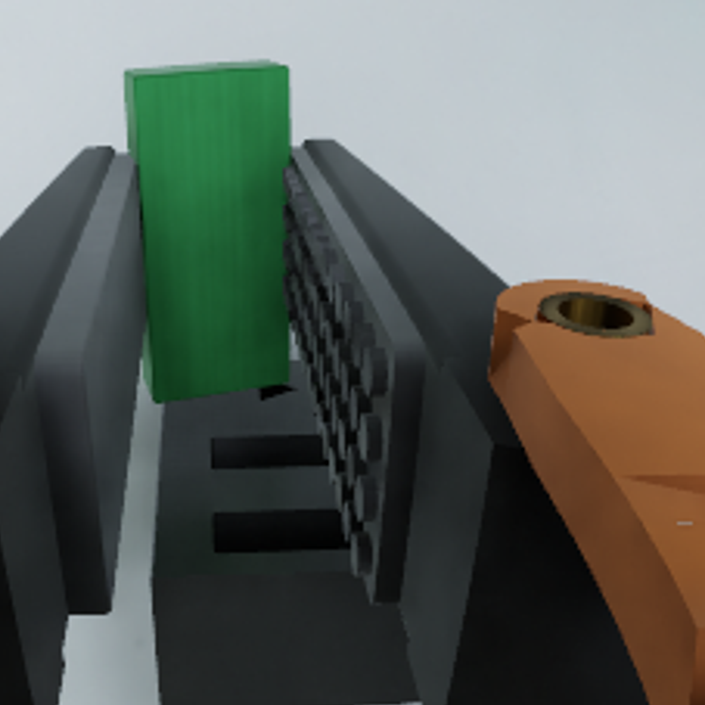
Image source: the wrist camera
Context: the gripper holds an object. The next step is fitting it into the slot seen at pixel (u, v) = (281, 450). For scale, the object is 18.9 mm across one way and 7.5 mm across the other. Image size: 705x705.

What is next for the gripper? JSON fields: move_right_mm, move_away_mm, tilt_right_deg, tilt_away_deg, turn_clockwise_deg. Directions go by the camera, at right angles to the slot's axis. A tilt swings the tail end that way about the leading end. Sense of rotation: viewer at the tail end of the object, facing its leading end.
{"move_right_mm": 9.0, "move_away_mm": -3.2, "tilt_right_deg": 0, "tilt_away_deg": 0, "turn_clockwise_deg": 15}

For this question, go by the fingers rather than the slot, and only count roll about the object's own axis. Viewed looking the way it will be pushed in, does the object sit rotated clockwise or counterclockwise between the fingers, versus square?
counterclockwise

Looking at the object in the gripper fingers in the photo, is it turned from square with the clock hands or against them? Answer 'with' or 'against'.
against

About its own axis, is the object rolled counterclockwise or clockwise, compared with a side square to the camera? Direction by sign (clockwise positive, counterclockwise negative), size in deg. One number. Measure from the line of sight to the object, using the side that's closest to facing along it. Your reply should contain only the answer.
-15.2

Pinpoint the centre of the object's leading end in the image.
[216, 382]

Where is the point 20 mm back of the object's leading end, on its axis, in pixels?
[212, 242]

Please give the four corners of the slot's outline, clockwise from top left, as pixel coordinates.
[210, 437], [347, 433], [356, 465], [211, 469]

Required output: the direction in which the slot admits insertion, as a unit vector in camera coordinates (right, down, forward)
[0.04, 0.88, 0.47]

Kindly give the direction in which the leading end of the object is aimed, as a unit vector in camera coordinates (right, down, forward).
[0.05, 0.88, 0.46]

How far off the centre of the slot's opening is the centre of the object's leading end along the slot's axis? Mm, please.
8.9 mm

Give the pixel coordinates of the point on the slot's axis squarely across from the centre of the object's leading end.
[283, 394]

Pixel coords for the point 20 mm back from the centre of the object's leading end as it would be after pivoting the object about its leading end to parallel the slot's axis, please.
[213, 243]

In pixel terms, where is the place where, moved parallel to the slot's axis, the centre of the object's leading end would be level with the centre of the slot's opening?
[217, 438]
